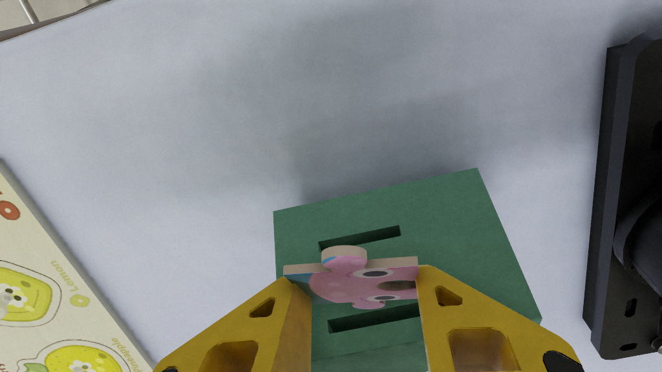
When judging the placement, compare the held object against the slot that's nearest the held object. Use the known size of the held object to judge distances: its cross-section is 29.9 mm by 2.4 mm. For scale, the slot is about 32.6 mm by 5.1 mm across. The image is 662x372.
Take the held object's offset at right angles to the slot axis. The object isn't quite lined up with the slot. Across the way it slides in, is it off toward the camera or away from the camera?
toward

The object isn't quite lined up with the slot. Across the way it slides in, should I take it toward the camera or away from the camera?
away

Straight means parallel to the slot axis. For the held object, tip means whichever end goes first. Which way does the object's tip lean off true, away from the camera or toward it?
Away

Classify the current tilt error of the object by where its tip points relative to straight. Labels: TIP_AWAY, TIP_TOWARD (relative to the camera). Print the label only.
TIP_AWAY

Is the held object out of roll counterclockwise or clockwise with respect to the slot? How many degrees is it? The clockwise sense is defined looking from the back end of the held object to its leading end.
Clockwise, 8.6°

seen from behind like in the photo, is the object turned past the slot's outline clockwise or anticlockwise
clockwise
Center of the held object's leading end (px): [370, 305]
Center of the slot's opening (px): [374, 318]
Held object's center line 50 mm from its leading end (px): [340, 252]
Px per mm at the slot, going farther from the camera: 2.8
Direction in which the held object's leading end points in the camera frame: [0.19, 0.44, 0.88]
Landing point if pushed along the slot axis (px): [379, 335]
